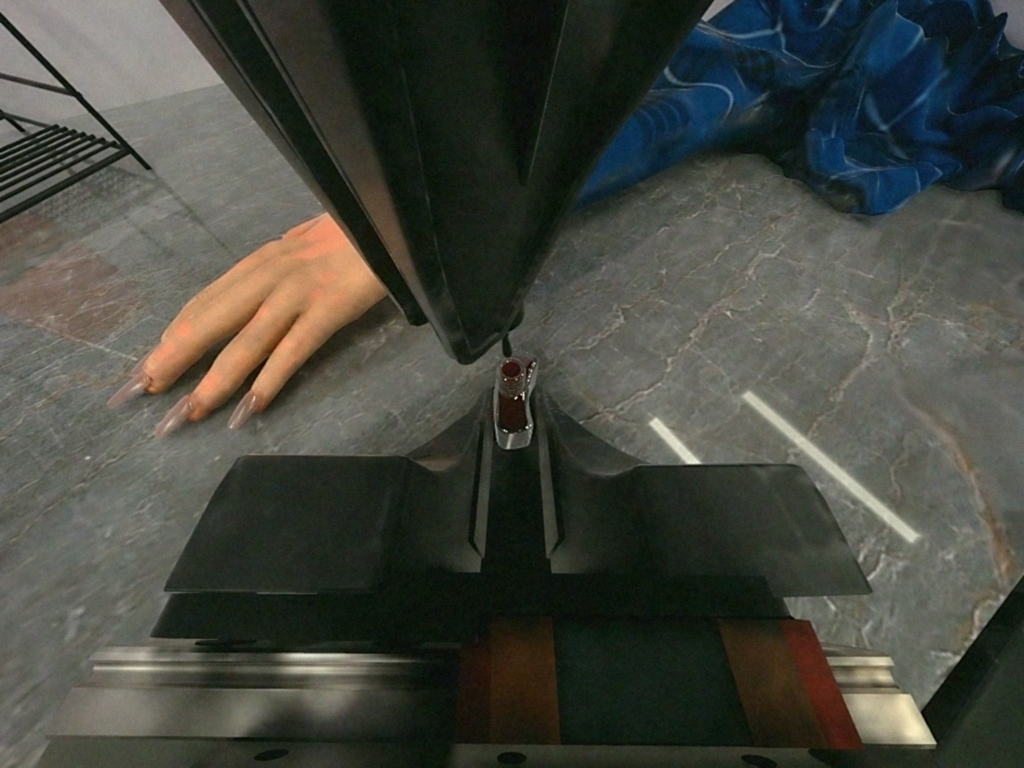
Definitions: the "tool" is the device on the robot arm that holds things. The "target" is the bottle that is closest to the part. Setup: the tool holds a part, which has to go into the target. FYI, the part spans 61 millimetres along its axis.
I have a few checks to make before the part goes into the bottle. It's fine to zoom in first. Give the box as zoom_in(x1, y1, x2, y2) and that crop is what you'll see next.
zoom_in(450, 310, 550, 410)
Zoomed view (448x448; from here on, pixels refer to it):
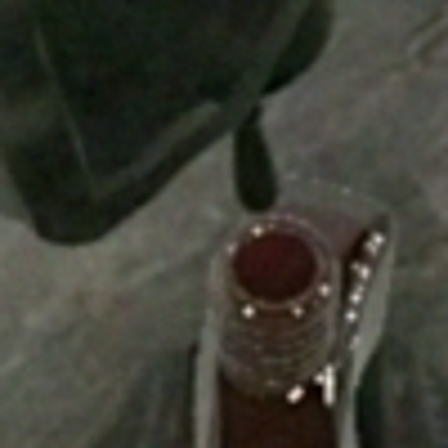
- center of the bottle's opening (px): [274, 265]
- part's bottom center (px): [259, 199]
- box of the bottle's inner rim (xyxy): [233, 230, 316, 302]
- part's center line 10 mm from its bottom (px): [246, 133]
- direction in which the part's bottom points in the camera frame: [0.09, 0.41, 0.91]
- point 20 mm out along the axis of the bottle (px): [268, 128]
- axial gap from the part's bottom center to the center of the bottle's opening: 8.8 mm
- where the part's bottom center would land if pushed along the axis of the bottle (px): [262, 254]
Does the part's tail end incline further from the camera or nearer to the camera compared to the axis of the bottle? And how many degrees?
nearer, 4°
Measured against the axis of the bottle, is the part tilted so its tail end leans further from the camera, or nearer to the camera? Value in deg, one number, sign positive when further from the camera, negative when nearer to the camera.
-4
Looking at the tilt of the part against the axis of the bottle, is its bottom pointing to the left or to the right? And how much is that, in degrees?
right, 4°
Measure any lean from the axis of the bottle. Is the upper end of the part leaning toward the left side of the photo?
Yes
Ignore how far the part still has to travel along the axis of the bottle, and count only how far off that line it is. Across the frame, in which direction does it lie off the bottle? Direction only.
left
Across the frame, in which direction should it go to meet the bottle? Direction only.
right
